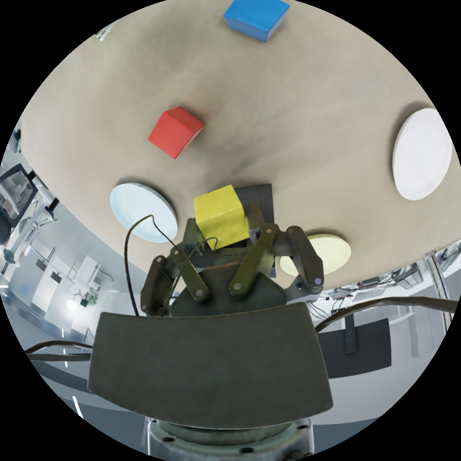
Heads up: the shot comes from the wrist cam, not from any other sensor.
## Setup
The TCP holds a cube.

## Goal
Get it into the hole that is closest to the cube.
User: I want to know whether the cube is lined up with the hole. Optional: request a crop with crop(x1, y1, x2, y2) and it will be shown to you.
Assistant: crop(170, 180, 270, 280)
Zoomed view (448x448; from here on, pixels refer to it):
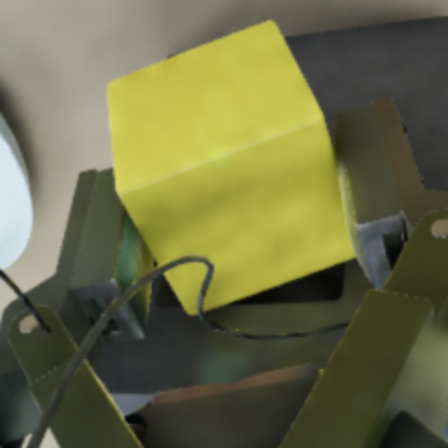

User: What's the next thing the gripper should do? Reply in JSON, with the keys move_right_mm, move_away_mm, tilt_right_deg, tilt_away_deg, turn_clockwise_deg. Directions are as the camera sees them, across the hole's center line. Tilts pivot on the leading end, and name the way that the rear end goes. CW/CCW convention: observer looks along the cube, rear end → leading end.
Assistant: {"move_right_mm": 0.4, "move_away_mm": -0.4, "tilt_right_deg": 0, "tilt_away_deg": 0, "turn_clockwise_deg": 22}

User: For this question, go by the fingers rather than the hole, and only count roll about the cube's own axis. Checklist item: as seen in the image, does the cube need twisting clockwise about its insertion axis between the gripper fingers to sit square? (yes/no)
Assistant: Yes

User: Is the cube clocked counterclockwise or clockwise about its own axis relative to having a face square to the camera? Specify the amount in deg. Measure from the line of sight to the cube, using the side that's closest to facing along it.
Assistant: 4 deg clockwise
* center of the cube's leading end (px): (256, 228)
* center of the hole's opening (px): (259, 230)
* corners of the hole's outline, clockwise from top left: (194, 174), (356, 158), (341, 300), (153, 308)
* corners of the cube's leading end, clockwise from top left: (167, 204), (314, 149), (363, 257), (190, 321)
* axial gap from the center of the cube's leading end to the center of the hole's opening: 0.5 mm
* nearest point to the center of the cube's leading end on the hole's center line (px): (258, 229)
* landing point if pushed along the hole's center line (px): (257, 229)
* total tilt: 0 deg
